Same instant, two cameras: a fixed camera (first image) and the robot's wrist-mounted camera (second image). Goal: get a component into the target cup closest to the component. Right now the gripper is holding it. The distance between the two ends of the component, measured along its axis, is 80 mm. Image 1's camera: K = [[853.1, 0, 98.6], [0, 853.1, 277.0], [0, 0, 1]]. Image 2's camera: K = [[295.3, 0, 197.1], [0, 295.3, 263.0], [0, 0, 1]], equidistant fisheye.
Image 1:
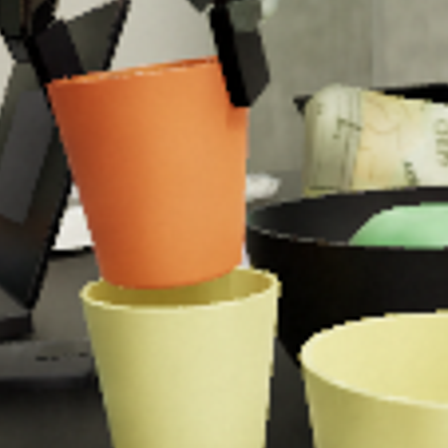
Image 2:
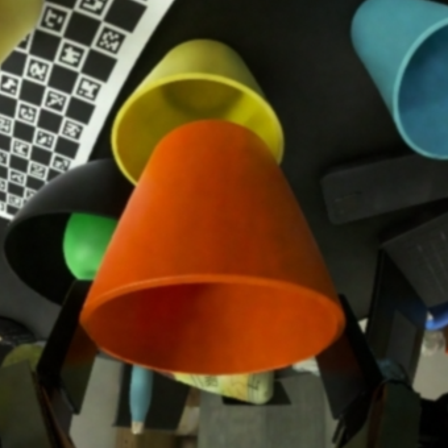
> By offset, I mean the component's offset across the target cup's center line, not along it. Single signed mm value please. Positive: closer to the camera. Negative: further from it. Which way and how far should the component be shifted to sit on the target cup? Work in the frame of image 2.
9
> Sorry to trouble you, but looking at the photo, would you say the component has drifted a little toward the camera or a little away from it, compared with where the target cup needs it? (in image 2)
away
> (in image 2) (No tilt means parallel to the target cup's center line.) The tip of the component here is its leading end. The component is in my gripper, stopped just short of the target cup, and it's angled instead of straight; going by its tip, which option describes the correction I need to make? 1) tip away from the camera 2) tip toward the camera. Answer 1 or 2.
2
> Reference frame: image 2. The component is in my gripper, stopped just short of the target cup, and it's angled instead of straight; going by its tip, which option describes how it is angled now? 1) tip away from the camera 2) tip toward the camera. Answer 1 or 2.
1
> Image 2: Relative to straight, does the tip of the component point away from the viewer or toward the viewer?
away
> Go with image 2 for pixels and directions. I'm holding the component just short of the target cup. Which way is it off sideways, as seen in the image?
Right.
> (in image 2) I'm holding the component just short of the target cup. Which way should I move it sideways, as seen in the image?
Left.
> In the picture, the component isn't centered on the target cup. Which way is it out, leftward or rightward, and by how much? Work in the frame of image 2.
Rightward, 8 mm
